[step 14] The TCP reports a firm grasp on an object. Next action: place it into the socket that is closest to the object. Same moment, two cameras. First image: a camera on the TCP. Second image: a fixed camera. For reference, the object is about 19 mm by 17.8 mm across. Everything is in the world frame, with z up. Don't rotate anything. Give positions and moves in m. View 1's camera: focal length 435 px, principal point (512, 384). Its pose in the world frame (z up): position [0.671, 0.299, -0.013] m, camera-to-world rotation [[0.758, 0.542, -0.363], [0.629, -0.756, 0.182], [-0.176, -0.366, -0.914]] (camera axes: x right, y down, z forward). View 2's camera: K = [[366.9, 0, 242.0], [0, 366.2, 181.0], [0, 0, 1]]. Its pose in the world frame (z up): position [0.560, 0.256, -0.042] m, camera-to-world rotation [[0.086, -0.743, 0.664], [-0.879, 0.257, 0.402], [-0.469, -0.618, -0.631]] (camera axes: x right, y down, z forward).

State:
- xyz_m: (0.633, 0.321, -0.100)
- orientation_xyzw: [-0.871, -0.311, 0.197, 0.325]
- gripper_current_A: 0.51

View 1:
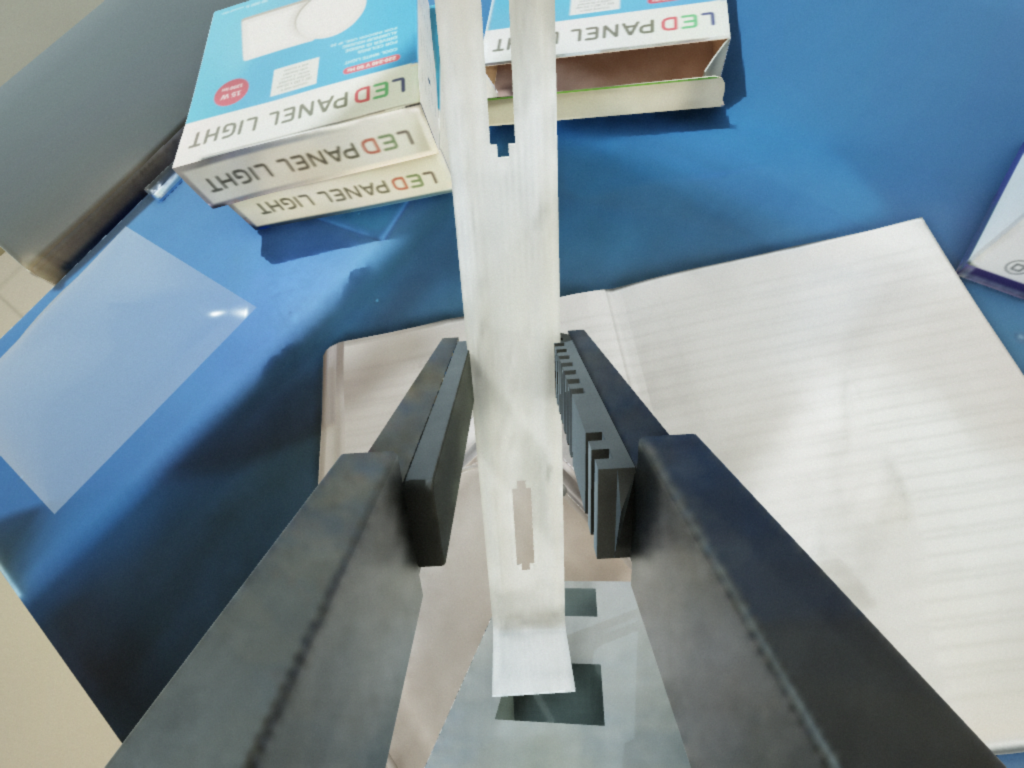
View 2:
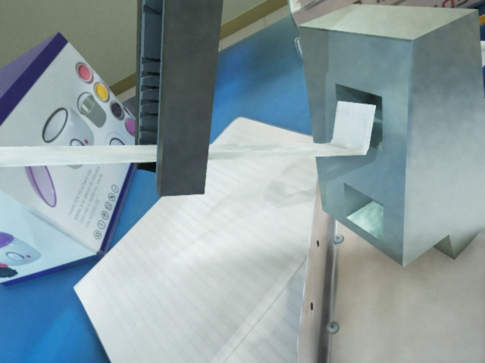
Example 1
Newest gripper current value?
0.51 A

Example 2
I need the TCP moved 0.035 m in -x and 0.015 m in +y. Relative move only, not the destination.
(-0.035, 0.015, 0.000)
